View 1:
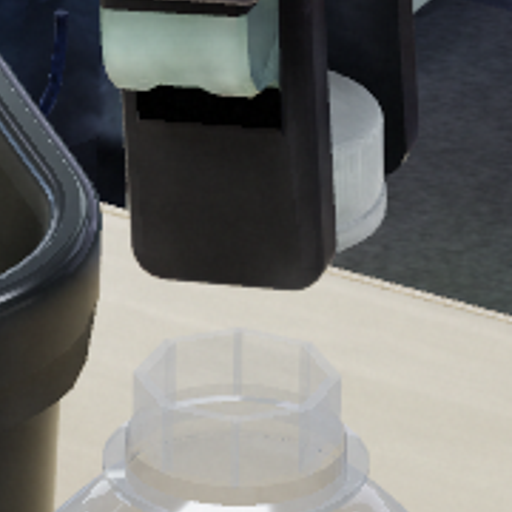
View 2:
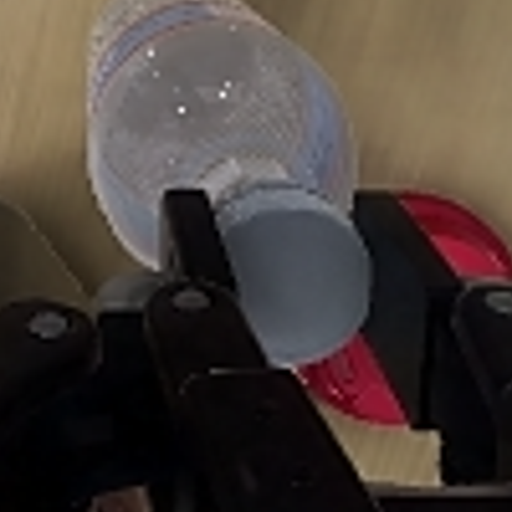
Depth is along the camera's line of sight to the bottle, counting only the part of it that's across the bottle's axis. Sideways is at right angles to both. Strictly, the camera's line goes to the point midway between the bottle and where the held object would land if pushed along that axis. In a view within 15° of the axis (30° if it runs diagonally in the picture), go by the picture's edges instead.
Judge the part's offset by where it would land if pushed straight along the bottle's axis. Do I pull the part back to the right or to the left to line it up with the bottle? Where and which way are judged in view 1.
left
